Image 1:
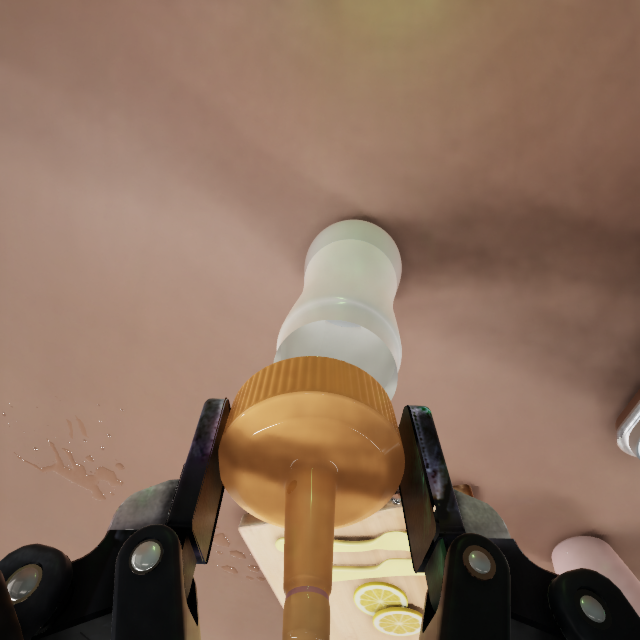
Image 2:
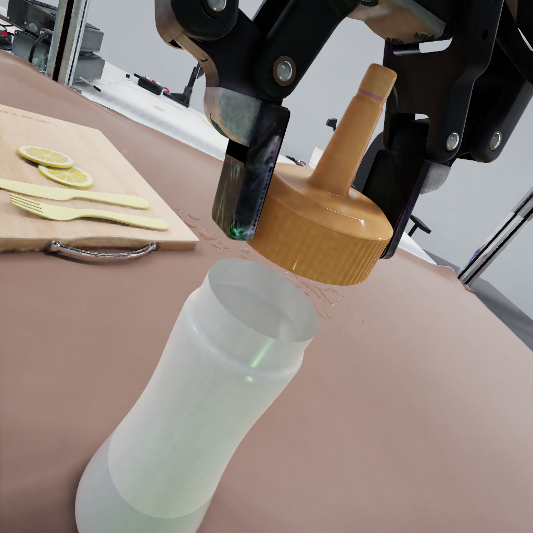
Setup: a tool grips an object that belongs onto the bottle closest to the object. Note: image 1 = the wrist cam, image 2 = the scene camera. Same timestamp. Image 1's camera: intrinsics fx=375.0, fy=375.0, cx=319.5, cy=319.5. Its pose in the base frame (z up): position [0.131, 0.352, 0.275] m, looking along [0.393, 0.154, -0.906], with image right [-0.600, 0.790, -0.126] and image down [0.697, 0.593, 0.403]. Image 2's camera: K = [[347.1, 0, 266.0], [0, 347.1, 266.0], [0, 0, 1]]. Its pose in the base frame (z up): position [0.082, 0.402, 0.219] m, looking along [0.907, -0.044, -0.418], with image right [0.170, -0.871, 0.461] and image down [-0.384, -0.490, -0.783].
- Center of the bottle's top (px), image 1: [337, 359]
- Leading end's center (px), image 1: [312, 426]
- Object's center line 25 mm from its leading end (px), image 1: [310, 490]
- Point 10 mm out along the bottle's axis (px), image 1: [334, 371]
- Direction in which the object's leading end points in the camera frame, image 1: [0.00, -0.42, 0.91]
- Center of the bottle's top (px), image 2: [250, 321]
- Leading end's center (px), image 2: [302, 241]
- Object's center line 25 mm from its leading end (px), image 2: [332, 178]
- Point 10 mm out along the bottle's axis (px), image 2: [261, 302]
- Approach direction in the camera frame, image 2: [-0.46, 0.78, 0.42]
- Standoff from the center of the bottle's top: 38 mm
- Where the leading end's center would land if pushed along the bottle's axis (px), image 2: [256, 315]
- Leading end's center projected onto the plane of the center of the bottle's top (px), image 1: [325, 366]

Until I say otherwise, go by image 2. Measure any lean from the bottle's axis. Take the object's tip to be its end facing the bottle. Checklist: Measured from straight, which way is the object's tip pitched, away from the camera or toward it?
The tip is pitched 4° away from the camera.

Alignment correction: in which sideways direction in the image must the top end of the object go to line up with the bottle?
Right

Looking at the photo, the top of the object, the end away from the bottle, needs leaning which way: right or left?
right

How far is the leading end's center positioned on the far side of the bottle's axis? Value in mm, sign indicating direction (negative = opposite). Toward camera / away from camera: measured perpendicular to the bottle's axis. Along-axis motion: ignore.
6

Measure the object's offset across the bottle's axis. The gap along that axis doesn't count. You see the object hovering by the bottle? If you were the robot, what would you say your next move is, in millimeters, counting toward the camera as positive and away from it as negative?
+6 mm

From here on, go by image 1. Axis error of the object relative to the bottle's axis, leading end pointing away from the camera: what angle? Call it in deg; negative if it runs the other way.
0
